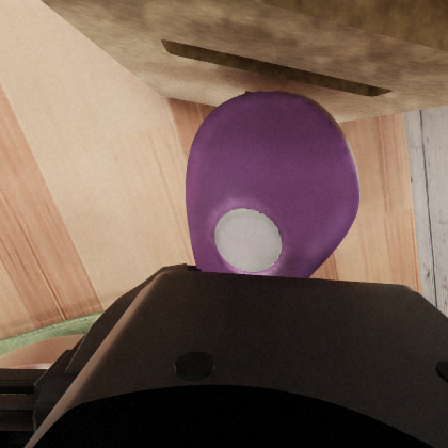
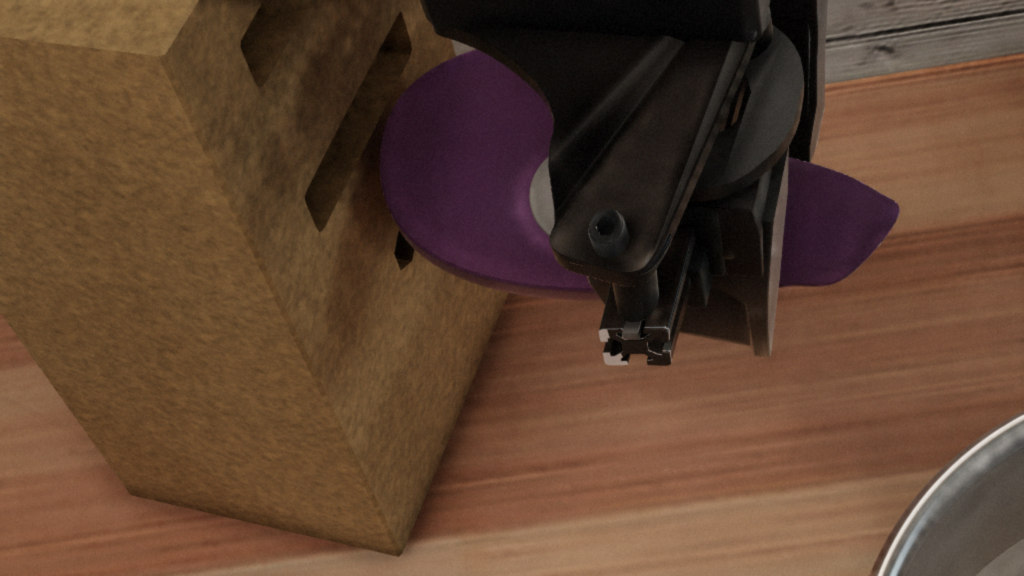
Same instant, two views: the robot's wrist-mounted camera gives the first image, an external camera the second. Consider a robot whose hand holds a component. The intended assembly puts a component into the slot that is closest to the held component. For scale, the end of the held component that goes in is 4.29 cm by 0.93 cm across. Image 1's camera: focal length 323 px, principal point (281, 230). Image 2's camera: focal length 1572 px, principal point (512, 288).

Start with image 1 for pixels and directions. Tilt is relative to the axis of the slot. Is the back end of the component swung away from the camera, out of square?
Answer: Yes
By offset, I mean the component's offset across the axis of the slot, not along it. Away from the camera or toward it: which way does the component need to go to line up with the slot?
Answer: toward
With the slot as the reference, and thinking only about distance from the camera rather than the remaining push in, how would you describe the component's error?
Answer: Further from the camera than the target
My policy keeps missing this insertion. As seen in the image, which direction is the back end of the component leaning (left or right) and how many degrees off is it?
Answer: Right, 3 degrees
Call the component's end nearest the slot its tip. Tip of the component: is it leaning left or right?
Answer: Left.
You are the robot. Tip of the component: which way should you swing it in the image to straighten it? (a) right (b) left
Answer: a
